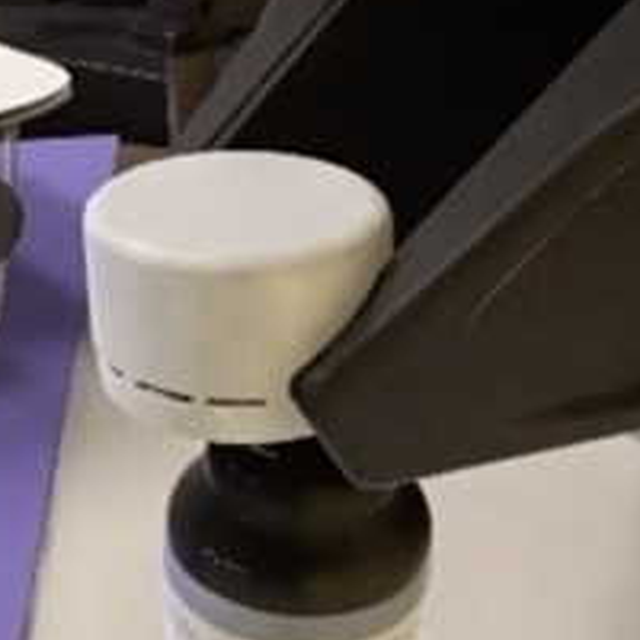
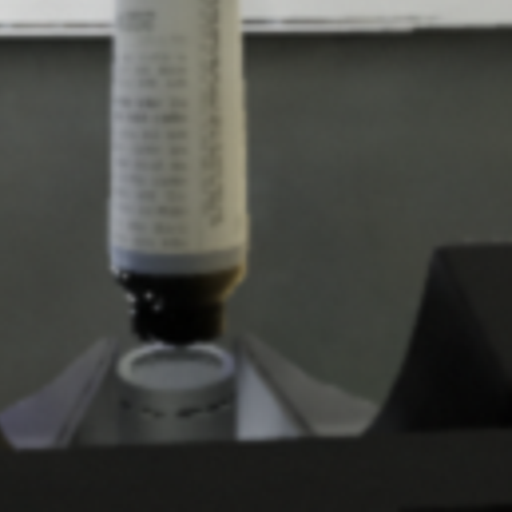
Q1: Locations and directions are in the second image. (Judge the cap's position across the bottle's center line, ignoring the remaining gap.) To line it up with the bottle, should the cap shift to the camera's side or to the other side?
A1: the camera's side
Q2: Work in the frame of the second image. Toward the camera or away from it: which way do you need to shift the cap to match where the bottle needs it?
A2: Toward
